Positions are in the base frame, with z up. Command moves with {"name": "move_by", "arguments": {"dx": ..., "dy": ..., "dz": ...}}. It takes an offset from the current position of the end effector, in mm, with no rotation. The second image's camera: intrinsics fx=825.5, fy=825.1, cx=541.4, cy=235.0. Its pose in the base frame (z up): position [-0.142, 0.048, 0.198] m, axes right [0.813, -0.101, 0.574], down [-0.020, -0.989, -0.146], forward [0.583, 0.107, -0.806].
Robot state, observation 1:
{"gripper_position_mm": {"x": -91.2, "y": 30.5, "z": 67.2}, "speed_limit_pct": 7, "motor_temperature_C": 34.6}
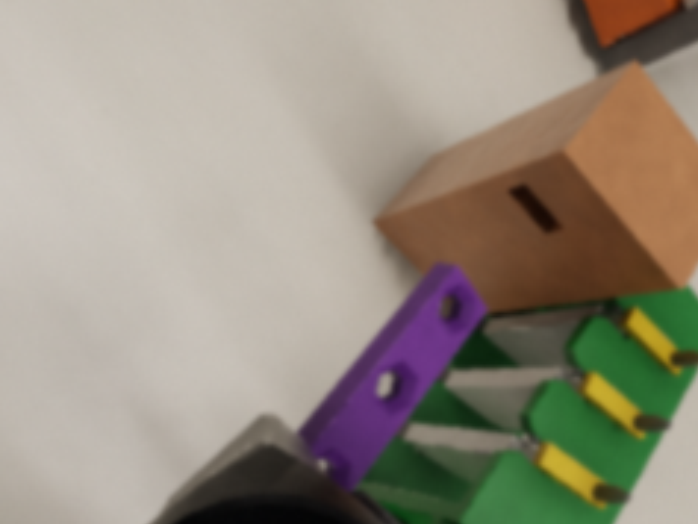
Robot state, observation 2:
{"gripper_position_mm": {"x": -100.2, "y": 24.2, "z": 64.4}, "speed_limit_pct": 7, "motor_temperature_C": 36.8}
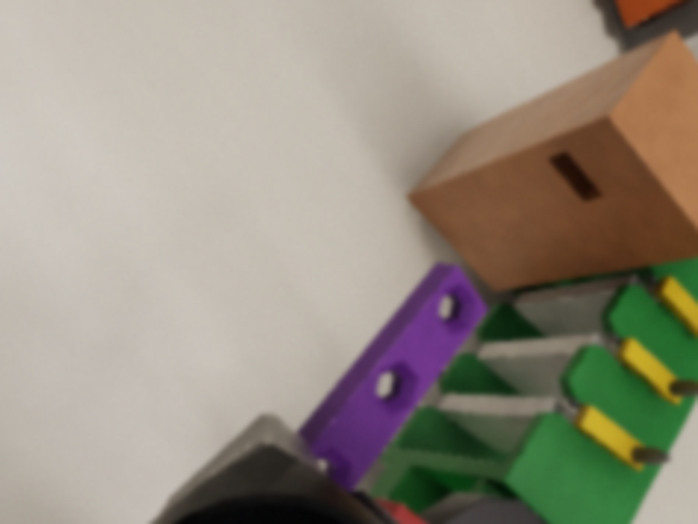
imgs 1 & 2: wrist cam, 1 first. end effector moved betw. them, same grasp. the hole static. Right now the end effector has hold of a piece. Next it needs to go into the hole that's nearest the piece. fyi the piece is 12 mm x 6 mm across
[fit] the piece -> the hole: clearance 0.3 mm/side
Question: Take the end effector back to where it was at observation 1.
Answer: {"name": "move_by", "arguments": {"dx": 9.0, "dy": 6.3, "dz": 2.8}}
